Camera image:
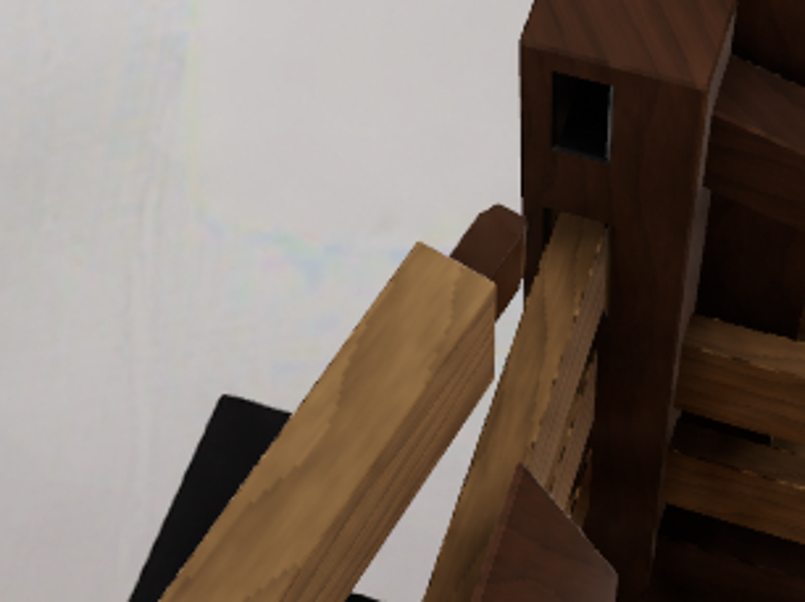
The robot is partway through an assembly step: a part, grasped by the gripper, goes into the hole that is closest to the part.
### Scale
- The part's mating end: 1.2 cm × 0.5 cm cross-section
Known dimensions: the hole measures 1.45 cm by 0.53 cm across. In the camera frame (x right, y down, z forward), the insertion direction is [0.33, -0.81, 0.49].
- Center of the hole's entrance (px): (581, 119)
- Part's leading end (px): (512, 233)
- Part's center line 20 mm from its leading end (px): (405, 387)
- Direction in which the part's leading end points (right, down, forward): [0.55, -0.73, 0.42]
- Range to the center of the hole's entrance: 22.1 cm
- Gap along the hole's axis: 16.5 mm
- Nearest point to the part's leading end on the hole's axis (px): (535, 250)
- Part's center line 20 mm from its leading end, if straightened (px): (450, 406)
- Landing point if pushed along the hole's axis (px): (559, 102)

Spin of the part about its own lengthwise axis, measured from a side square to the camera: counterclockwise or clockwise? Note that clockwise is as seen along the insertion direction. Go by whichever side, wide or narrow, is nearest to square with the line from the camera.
Counterclockwise

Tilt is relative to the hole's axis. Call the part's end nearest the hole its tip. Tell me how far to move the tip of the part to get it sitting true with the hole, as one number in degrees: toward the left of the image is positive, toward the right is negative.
14°

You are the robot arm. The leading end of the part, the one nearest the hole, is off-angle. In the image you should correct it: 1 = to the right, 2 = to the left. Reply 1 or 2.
2

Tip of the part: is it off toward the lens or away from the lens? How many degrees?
Toward the lens, 2°

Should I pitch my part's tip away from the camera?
Yes.

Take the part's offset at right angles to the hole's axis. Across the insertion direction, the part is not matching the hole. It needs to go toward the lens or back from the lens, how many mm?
Back from the lens, 1.7 mm.

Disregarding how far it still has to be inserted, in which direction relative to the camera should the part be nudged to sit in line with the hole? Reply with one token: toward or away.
away

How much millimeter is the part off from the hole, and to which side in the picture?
2.8 mm to the left

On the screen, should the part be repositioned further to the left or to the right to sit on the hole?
It should be repositioned further to the right.
